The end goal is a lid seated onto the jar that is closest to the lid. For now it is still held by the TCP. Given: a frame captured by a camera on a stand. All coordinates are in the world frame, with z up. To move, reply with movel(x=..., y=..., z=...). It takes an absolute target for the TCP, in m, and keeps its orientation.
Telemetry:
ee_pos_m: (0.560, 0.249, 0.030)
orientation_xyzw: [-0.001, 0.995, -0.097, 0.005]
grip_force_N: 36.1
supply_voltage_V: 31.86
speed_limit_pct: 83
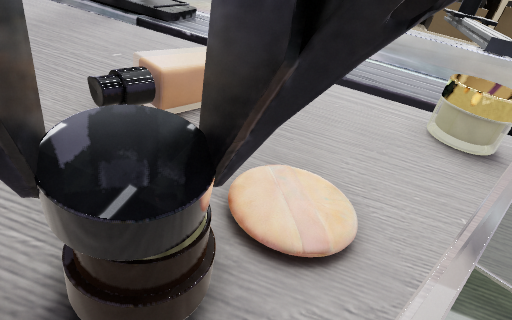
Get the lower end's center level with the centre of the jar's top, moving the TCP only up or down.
movel(x=0.560, y=0.249, z=0.025)
